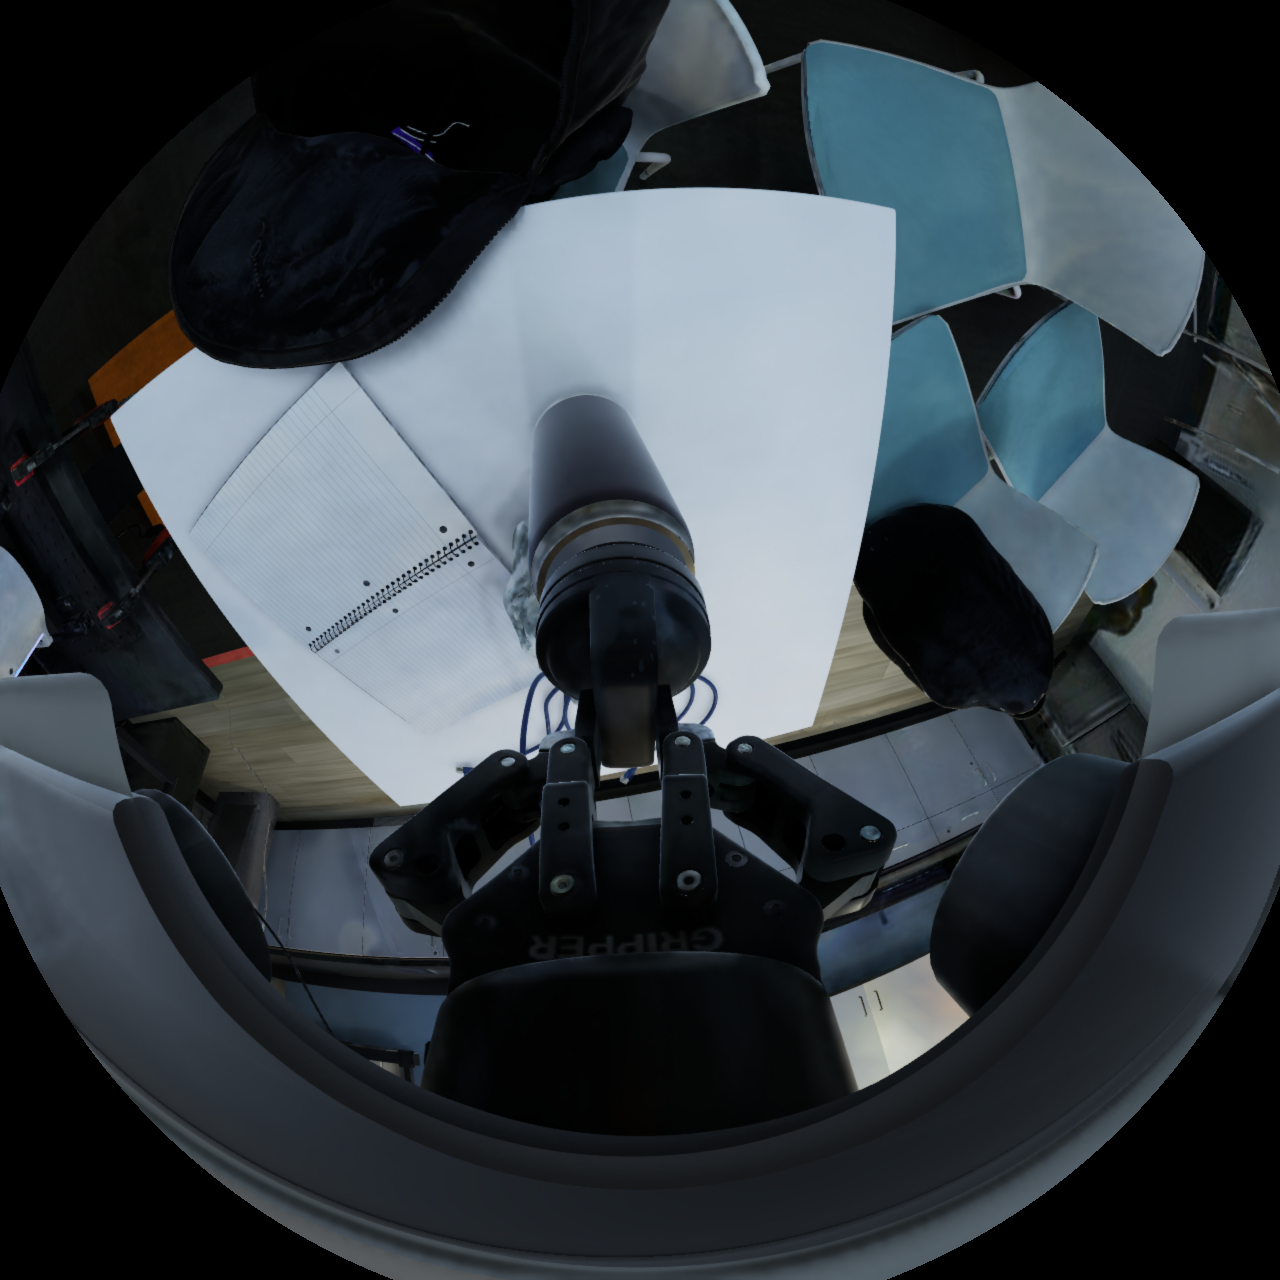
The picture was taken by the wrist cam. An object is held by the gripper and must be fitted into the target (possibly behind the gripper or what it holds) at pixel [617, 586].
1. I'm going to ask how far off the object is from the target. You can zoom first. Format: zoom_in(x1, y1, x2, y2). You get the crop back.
zoom_in(420, 460, 790, 830)
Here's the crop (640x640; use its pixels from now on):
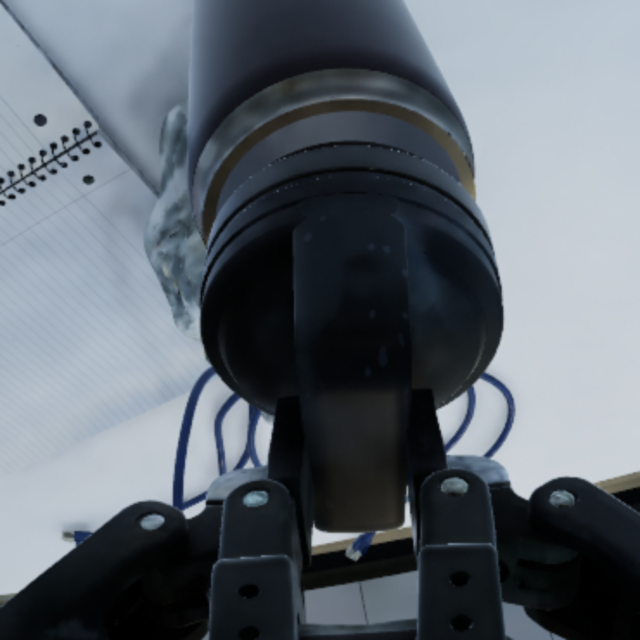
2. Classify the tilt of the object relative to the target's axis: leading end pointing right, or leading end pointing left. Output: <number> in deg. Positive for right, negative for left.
7.1
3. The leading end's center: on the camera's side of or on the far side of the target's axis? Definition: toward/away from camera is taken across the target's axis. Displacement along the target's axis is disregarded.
far side
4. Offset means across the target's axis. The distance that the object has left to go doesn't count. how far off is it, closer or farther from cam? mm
farther, 5.3 mm
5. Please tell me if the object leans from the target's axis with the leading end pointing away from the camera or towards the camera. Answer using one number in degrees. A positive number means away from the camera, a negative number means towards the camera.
1.8
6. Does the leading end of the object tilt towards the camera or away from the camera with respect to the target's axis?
away
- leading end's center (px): [349, 246]
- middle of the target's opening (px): [341, 219]
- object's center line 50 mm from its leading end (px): [354, 382]
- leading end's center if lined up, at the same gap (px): [344, 232]
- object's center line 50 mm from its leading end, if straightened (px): [381, 382]
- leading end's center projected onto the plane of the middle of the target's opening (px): [346, 233]
